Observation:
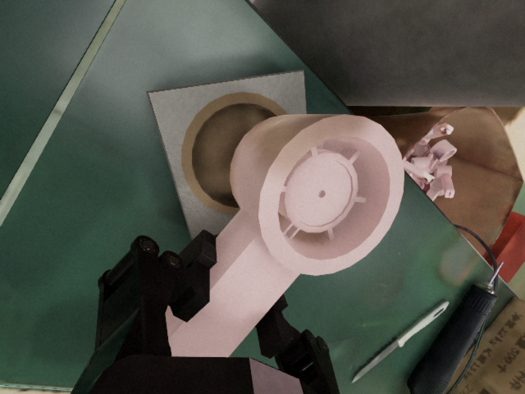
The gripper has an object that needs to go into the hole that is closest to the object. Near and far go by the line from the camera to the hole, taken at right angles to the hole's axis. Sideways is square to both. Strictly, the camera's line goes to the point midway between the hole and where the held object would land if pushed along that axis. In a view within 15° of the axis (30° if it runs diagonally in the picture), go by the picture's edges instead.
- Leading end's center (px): (284, 173)
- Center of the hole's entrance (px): (245, 158)
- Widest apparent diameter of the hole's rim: 106 px
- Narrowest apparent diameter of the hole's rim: 100 px
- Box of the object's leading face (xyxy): [229, 114, 332, 225]
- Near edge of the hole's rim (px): (197, 131)
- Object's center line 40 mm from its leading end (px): (326, 196)
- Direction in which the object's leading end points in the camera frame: [-0.32, -0.30, 0.90]
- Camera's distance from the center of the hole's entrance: 15.5 cm
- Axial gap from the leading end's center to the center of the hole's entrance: 30.0 mm
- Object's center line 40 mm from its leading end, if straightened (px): (329, 198)
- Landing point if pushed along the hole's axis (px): (263, 162)

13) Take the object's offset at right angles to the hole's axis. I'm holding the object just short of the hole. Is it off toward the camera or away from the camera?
It's off away from the camera.

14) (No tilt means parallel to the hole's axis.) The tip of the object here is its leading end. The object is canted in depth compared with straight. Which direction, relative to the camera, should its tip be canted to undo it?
Toward the camera

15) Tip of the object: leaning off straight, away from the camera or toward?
Away
